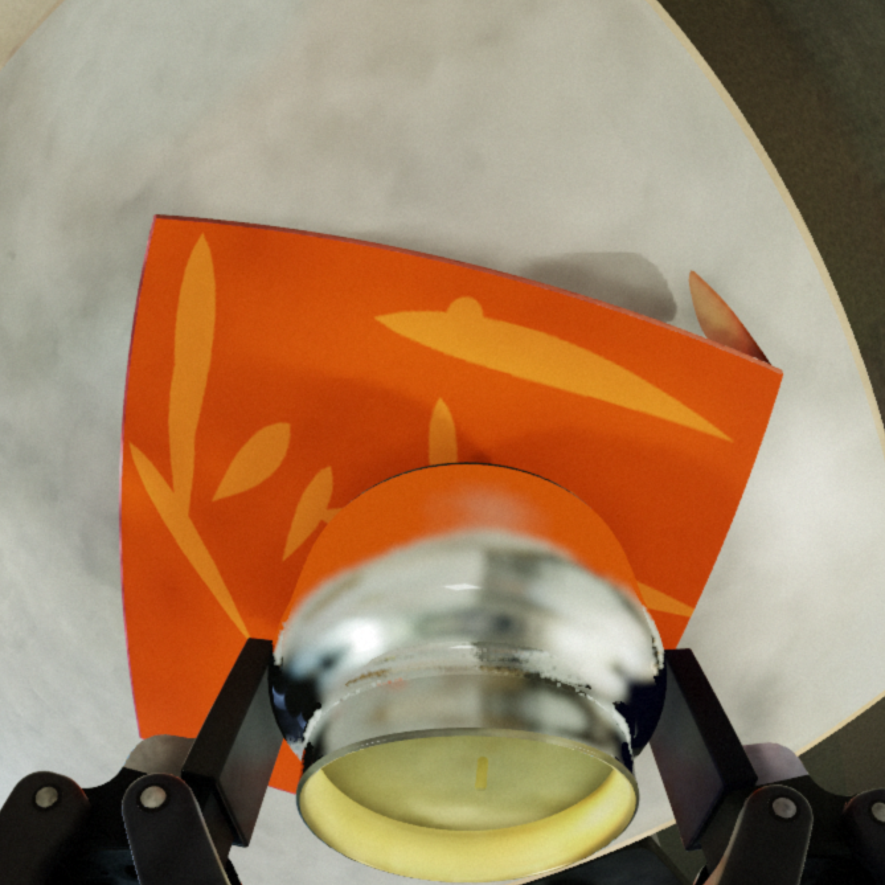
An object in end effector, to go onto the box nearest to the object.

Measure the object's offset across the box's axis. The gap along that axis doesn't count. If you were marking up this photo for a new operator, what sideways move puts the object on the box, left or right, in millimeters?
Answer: Right, 17 mm
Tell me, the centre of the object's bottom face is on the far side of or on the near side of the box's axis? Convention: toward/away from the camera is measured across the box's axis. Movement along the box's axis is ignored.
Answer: near side
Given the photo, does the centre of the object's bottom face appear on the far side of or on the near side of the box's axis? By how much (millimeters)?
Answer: near side, 32 mm
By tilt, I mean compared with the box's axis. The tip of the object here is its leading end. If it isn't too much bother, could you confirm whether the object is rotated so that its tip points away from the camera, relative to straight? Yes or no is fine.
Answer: No
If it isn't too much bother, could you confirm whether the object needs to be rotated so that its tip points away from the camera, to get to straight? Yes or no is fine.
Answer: Yes
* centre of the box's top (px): (531, 645)
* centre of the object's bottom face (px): (467, 605)
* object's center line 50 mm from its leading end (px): (467, 777)
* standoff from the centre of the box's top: 26 mm
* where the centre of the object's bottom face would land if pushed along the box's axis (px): (468, 561)
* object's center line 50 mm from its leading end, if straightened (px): (462, 747)
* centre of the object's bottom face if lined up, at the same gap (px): (540, 696)
